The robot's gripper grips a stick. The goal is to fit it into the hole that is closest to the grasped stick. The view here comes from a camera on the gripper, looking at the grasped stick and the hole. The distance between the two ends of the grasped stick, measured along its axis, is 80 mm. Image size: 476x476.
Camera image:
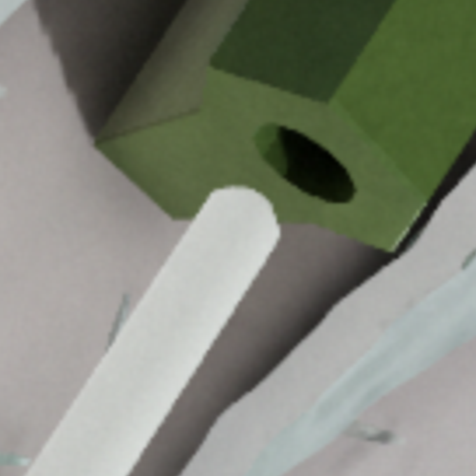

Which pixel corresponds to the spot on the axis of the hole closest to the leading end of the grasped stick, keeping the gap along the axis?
(259, 231)
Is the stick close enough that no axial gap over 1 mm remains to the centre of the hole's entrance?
No
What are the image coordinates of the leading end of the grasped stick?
(253, 204)
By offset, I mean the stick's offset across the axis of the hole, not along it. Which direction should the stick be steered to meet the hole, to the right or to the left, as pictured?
It should be steered to the right.
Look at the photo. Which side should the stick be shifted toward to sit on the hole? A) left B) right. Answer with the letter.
B
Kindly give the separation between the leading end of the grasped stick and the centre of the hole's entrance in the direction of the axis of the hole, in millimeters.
7
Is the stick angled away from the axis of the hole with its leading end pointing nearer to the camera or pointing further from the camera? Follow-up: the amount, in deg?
10° further
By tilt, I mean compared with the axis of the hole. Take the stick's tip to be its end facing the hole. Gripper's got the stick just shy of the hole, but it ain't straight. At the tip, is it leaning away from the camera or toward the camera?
Away
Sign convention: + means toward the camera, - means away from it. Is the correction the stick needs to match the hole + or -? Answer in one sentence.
The correction is -.
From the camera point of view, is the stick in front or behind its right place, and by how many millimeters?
In front, 5 mm
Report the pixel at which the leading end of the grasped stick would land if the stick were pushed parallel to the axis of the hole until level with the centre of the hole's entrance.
(299, 134)
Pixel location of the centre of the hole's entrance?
(303, 164)
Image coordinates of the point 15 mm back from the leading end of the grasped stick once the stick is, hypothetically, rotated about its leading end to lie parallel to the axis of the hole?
(157, 350)
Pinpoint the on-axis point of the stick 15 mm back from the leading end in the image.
(163, 343)
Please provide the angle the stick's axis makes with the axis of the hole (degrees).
10
